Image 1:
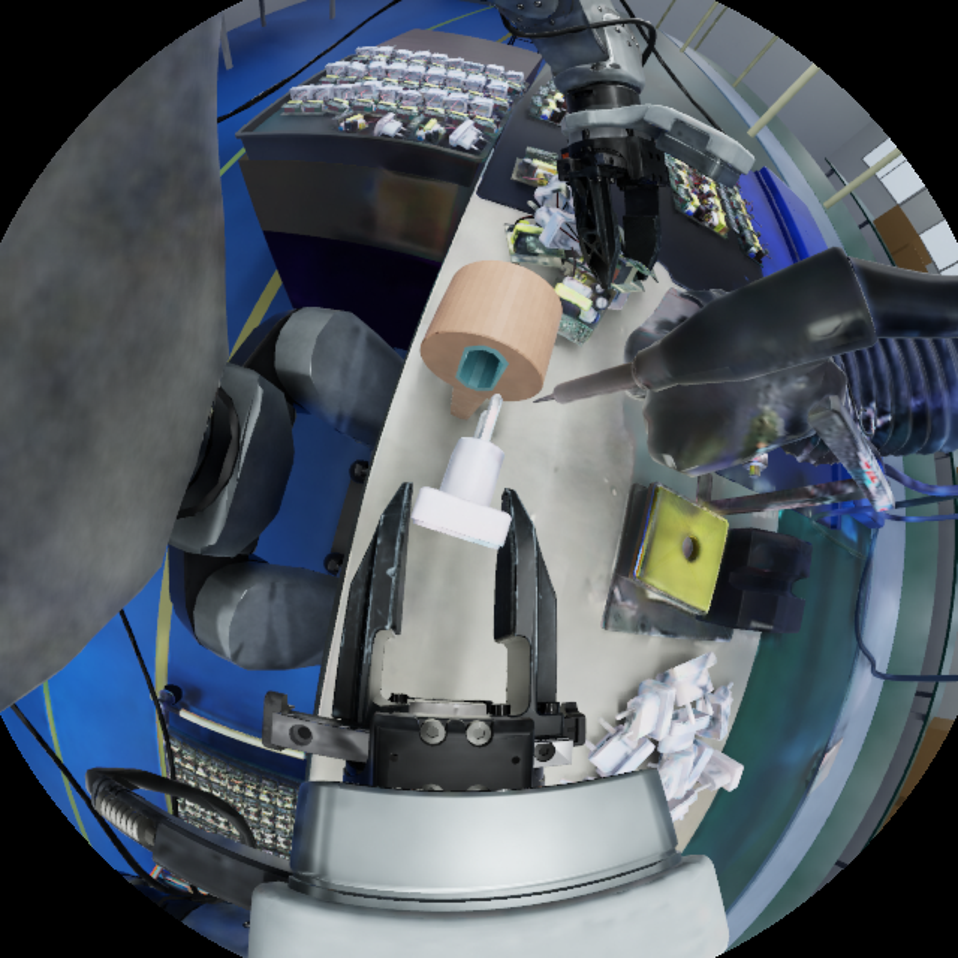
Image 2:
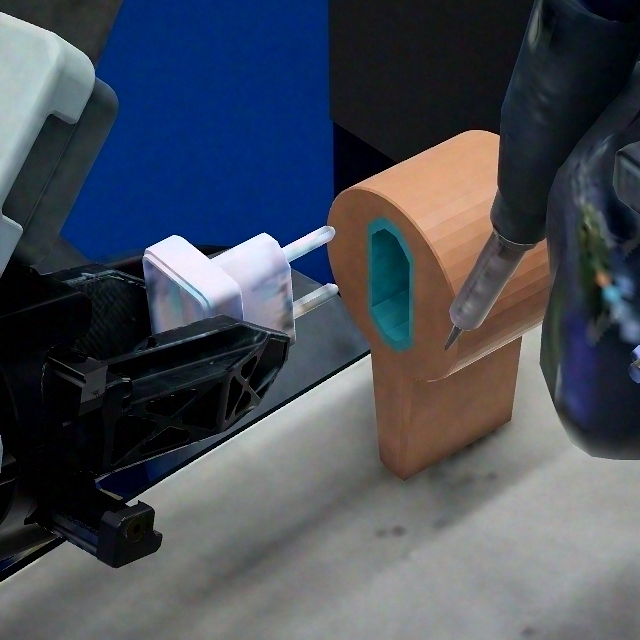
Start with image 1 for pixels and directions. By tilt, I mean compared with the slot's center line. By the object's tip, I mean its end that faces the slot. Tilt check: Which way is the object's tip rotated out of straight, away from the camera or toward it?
The tip is rotated 2° toward the camera.

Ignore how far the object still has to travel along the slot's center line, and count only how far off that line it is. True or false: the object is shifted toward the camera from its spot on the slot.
True

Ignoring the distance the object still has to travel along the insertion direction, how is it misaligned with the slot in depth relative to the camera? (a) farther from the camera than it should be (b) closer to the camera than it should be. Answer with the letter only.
b

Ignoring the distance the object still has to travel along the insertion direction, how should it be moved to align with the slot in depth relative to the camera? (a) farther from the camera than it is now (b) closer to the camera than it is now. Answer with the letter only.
a

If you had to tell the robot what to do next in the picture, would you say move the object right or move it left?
I'd say move it left.

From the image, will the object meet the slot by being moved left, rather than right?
Yes

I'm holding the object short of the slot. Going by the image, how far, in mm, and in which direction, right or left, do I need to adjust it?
9.0 mm, left
